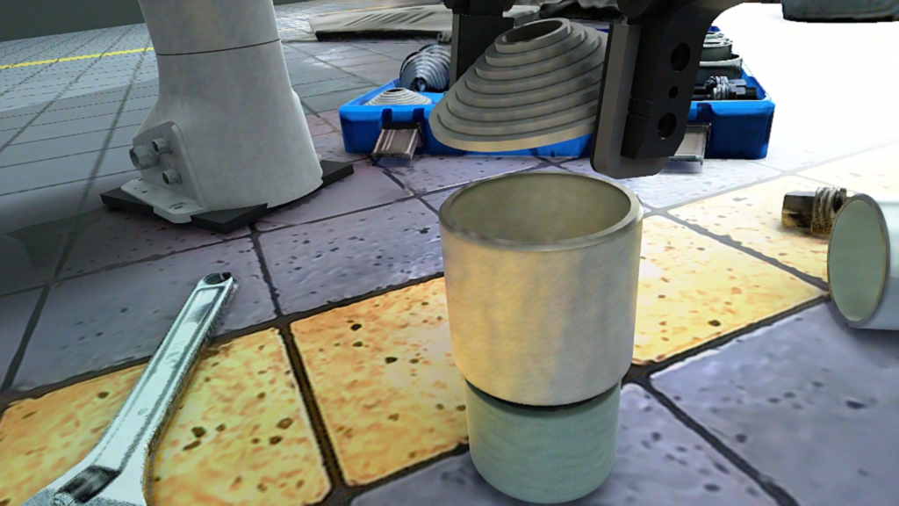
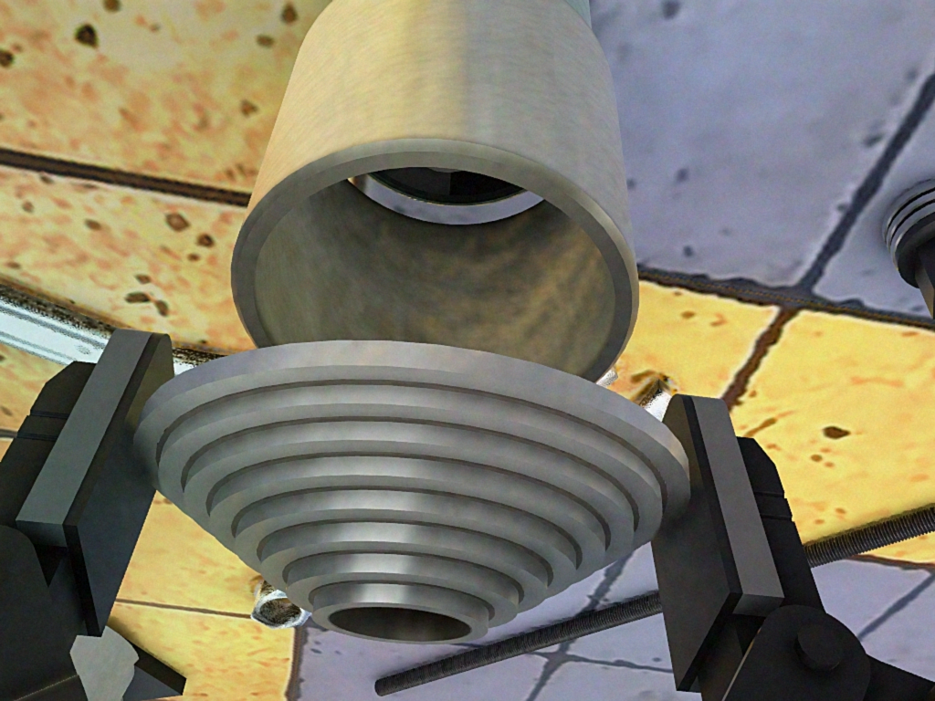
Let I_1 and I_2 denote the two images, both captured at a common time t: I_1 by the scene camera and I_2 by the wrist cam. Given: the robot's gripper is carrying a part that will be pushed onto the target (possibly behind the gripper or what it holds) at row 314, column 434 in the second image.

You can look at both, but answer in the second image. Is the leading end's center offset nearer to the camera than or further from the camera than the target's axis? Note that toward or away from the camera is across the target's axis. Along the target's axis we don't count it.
Nearer
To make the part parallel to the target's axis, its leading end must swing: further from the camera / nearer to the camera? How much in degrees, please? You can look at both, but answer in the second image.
12 deg further
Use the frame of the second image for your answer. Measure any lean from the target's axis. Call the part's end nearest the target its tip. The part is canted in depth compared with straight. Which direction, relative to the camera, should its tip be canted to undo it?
Away from the camera
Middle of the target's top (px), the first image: (538, 202)
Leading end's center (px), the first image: (544, 97)
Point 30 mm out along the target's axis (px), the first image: (536, 115)
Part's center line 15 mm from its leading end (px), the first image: (535, 51)
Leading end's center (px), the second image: (415, 473)
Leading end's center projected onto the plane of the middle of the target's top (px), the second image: (432, 300)
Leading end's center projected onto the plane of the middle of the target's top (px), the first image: (545, 199)
